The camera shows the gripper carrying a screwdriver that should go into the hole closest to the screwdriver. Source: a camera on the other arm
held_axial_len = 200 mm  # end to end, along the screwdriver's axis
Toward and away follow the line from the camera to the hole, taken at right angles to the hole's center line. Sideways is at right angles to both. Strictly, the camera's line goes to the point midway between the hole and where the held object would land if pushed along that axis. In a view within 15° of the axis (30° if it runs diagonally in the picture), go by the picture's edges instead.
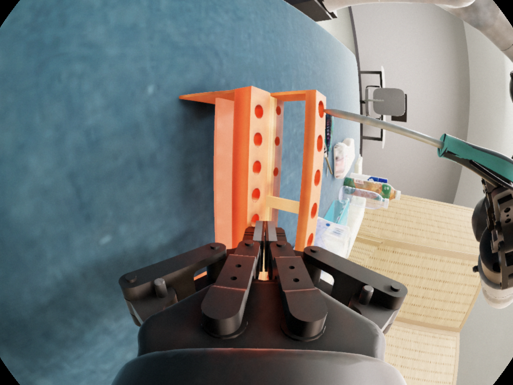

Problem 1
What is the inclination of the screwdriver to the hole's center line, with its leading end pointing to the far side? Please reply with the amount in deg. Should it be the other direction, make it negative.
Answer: -11

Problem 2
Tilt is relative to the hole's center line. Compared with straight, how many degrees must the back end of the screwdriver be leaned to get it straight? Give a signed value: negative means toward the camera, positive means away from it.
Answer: -11°

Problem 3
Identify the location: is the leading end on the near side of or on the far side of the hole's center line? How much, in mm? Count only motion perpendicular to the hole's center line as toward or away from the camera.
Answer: Unclear from this view: probably between 7.0 mm to the near side and 3.0 mm to the far side. I'd look again from closer, or from another side.
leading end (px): [323, 110]
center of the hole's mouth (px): [321, 109]
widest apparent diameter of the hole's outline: 17 px
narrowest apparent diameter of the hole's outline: 6 px
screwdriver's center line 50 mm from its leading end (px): [390, 127]
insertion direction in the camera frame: [-0.80, -0.16, 0.57]
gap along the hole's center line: 0.8 mm
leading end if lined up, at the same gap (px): [322, 109]
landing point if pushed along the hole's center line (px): [322, 110]
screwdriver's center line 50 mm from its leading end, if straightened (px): [392, 114]
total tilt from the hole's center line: 15 degrees
